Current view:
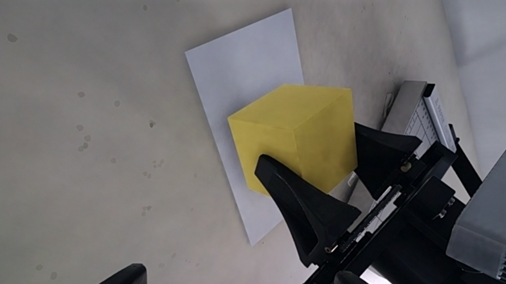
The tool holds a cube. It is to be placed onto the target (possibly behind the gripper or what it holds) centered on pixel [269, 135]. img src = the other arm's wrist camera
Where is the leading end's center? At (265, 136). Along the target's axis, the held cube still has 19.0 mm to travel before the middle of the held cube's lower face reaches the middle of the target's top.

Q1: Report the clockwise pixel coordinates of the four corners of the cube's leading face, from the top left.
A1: (226, 117), (283, 83), (296, 151), (248, 189)
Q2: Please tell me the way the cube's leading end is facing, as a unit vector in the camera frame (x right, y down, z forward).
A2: [-0.69, -0.26, 0.67]
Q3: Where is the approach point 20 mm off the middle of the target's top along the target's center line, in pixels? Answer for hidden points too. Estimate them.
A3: (287, 139)
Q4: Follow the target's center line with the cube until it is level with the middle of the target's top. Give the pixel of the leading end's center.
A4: (248, 132)
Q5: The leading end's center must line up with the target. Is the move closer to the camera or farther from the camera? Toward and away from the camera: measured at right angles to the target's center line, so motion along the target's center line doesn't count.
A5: Farther
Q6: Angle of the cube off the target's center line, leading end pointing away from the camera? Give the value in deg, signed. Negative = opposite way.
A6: -1
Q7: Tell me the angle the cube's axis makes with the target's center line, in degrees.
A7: 1°
